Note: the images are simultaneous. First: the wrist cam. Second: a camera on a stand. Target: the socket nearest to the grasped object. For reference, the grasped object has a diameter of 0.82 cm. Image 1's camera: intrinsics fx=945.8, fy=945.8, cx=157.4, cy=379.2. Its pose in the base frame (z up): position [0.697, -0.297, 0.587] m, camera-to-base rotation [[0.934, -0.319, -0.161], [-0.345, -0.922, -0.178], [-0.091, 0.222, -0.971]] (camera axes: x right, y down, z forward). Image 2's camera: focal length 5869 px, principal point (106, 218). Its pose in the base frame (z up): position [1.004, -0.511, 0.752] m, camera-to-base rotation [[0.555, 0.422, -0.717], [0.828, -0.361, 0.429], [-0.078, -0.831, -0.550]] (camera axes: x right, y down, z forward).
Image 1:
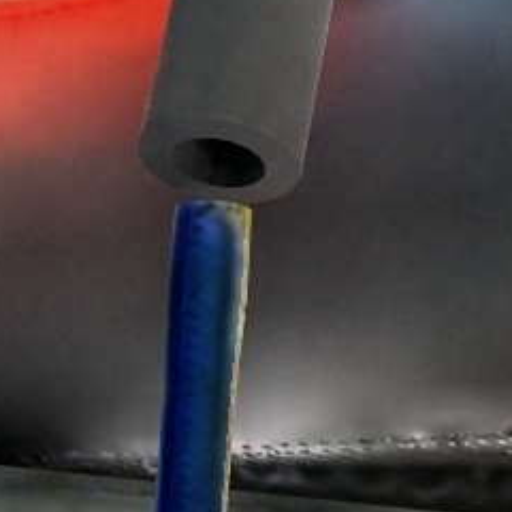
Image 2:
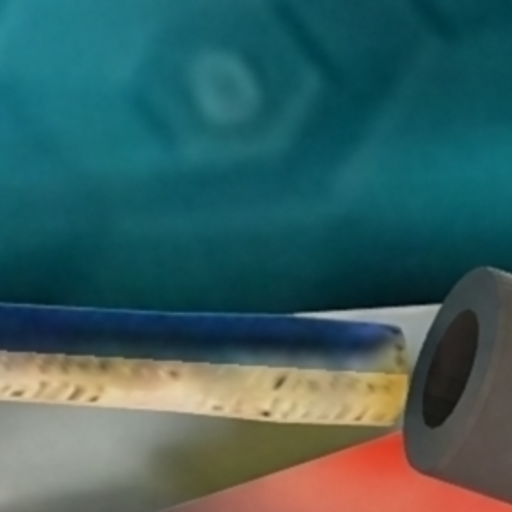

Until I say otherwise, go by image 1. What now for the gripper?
Swing the grasped object's rear end 7° to the left and 13° toward the viewer, pivoting on its leading end. Shift the grasped object 2 mm toward the viewer. Then push it straight in.
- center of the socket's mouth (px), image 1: (218, 163)
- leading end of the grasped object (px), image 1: (213, 209)
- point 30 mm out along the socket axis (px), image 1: (159, 444)
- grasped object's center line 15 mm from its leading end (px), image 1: (202, 353)
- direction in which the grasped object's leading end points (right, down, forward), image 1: [0.08, -1.00, 0.04]
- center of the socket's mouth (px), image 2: (450, 368)
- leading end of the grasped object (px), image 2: (392, 374)
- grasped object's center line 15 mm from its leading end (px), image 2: (208, 363)
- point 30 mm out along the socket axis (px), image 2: (101, 248)
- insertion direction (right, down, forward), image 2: [0.91, 0.32, 0.27]
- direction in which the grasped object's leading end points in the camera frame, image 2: [0.97, 0.06, 0.25]
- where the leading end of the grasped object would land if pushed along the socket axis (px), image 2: (439, 391)
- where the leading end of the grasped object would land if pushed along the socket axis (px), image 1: (220, 173)
